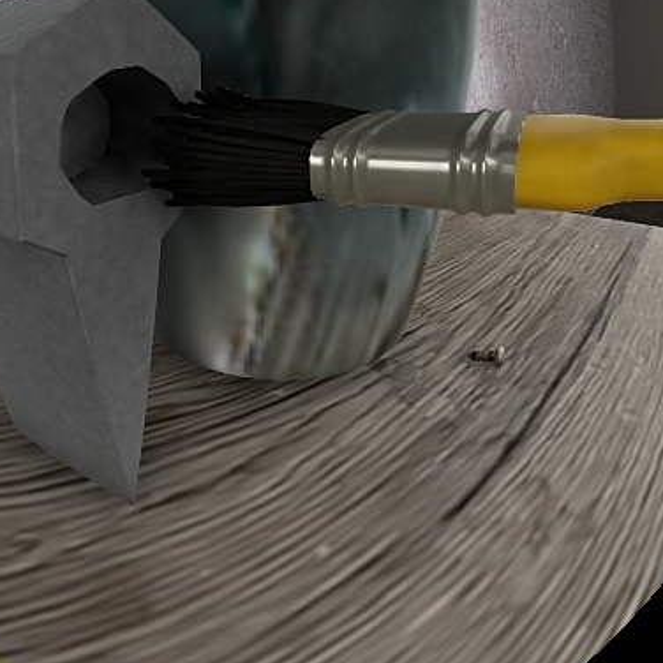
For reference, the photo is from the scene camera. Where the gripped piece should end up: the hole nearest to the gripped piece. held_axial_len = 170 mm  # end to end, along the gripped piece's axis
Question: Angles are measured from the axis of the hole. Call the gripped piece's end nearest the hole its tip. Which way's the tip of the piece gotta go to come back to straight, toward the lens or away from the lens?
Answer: Toward
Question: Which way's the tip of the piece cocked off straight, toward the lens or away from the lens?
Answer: Away
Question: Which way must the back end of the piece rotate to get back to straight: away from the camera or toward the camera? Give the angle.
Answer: Away from the camera, 6°
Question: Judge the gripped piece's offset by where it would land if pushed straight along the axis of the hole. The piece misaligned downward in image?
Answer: Yes
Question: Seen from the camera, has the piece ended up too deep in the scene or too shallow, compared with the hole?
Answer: Too deep
